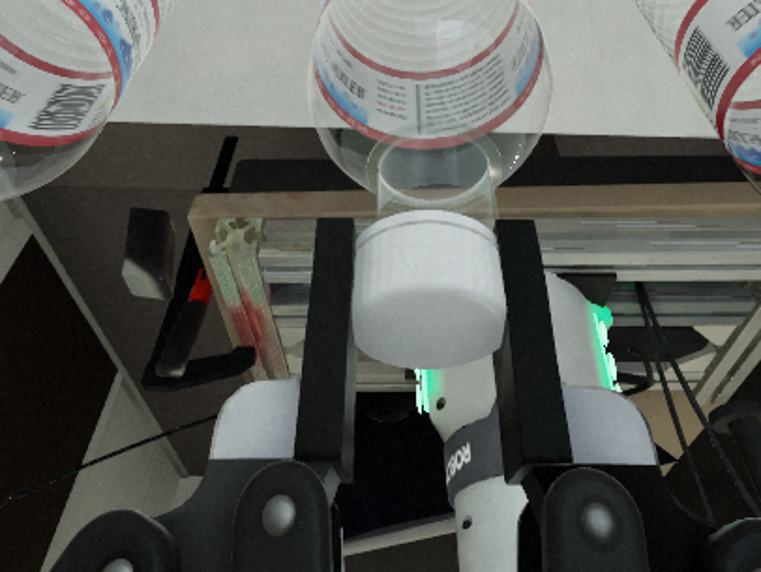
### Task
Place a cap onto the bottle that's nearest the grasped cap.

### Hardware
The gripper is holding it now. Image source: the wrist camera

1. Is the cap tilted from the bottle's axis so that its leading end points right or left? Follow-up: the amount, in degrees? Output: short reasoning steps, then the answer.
Leading end at [426, 259]
10 mm back along its center line: [428, 307]
If it were straight, that would be at [428, 308]
The difference has a component of 0.2 px left
At about 5.76 px/mm, that's 0.2 / 5.76 = 0.0 mm
Its tail end leans asin(0.0 / 10) = 0° that way
Answer: 0°
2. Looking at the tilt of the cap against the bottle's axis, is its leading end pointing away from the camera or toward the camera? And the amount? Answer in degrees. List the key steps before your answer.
If it were straight, the cap would be seen about 55° from end-on
It's seen about 53° from end-on
Its tail end leans 55 - 53 = 2° toward the camera, so its leading end points away from the camera
Answer: 2° away
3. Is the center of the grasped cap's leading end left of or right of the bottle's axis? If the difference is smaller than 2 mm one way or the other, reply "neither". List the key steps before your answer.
Leading end at [426, 259], bottle at [434, 175]
Gap along the axis ≈ 21.7 mm
Pushed straight on, it lands at [422, 175]
Its miss has a component of 11.4 px left
Scale that way ≈ 4.61 px/mm
Offset = 11.4 / 4.61 = 2.5 mm
Answer: Left
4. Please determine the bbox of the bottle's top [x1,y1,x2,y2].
[365, 124, 503, 218]
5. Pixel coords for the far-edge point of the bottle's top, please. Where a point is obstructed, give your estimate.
[435, 219]
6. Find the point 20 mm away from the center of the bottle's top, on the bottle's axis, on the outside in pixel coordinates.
[438, 252]
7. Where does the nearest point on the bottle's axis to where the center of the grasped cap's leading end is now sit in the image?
[439, 259]
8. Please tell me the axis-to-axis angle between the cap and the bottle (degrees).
1
